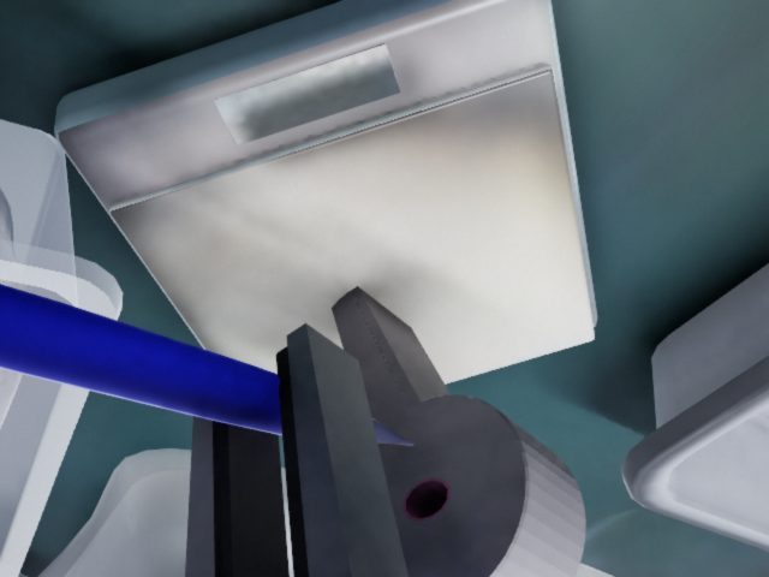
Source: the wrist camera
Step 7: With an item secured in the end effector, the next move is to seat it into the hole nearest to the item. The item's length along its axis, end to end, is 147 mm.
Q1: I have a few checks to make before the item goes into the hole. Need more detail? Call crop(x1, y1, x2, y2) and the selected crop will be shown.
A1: crop(330, 370, 530, 570)
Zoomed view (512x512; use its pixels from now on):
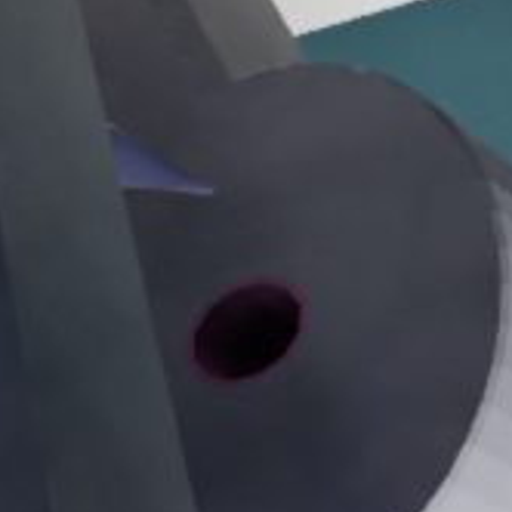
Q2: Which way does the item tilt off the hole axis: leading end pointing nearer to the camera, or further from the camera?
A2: further
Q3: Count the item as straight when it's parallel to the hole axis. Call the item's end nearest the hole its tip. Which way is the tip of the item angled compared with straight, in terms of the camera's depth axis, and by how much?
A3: Away from the camera, 11°
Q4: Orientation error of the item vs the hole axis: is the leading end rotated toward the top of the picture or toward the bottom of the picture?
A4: up
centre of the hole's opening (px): [246, 331]
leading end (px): [212, 190]
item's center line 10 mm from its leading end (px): [142, 170]
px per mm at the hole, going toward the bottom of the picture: 12.6
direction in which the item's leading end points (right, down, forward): [0.54, 0.28, 0.79]
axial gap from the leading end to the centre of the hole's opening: 12 mm
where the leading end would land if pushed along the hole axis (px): [298, 245]
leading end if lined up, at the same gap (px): [156, 280]
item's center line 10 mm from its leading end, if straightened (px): [135, 142]
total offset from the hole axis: 8 mm
